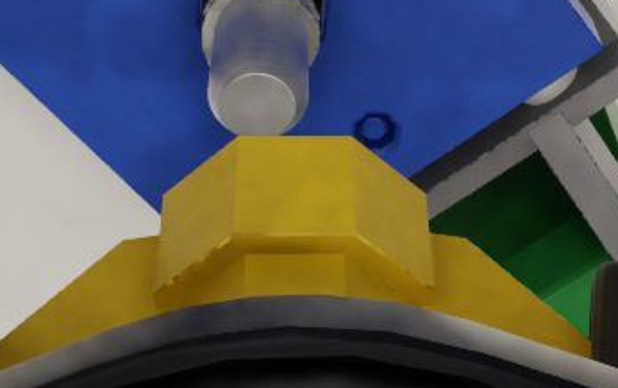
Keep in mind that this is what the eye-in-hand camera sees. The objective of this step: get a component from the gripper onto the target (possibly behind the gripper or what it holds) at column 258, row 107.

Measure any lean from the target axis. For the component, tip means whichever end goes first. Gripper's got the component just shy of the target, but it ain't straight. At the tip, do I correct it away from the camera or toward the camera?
Away

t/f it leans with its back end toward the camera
false

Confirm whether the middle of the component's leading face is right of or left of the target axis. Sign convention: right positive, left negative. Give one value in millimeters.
6

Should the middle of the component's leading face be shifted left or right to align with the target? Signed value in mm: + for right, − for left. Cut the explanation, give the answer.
-6

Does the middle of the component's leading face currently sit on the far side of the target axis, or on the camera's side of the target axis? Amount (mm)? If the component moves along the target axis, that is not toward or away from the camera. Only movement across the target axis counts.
camera's side, 3 mm

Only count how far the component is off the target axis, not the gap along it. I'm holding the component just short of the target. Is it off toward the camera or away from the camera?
It's off toward the camera.

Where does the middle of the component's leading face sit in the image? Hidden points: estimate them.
(295, 229)

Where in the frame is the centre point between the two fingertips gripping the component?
(295, 358)

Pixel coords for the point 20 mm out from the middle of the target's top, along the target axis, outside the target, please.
(255, 176)

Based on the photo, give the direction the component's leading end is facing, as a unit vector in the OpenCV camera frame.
[-0.06, -0.71, 0.71]

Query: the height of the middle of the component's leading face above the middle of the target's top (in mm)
37 mm
